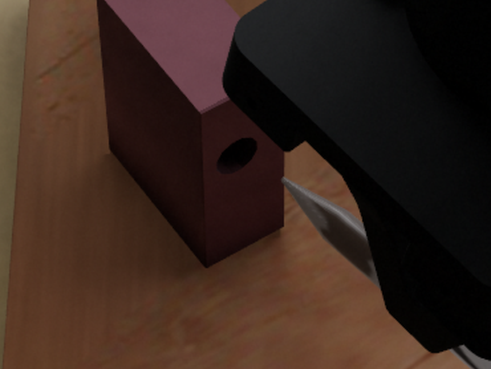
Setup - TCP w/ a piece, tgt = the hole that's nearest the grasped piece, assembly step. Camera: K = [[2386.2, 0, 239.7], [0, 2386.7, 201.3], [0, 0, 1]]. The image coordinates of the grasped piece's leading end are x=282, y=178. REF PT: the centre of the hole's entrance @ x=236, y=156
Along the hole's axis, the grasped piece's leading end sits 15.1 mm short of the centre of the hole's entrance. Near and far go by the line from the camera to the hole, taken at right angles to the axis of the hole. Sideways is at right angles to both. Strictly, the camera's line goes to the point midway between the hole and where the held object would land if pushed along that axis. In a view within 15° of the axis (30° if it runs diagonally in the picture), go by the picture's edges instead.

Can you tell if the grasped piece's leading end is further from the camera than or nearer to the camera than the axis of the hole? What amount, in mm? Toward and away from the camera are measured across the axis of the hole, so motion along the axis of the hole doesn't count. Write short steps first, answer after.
Leading end at x=282, y=178, hole at x=236, y=156
Gap along the axis ≈ 15.1 mm
Pushed straight in, it lands at x=242, y=132
Its miss has a component of 14.5 px nearer to the camera
Scale that way ≈ 2.45 px/mm
Offset = 14.5 / 2.45 = 5.9 mm
Answer: 5.9 mm nearer
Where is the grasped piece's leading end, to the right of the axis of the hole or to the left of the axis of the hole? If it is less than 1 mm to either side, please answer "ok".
right
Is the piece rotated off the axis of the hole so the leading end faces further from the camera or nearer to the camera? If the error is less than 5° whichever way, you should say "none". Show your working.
If it were straight, the piece would be seen about 60° from end-on
It's seen about 68° from end-on
Its tail end leans 68 - 60 = 8° further from the camera, so its leading end points nearer to the camera
Answer: nearer
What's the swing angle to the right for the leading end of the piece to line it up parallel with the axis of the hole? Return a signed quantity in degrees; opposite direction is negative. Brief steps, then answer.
Leading end at x=282, y=178
20 mm back along its center line: x=350, y=237
If it were straight, that would be at x=337, y=242
The difference has a component of 13.3 px to the right
At about 4.85 px/mm, that's 13.3 / 4.85 = 2.7 mm
Its tail end leans asin(2.7 / 20) = 8° that way, so its leading end points to the left
Answer: 8
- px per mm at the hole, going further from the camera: 2.4
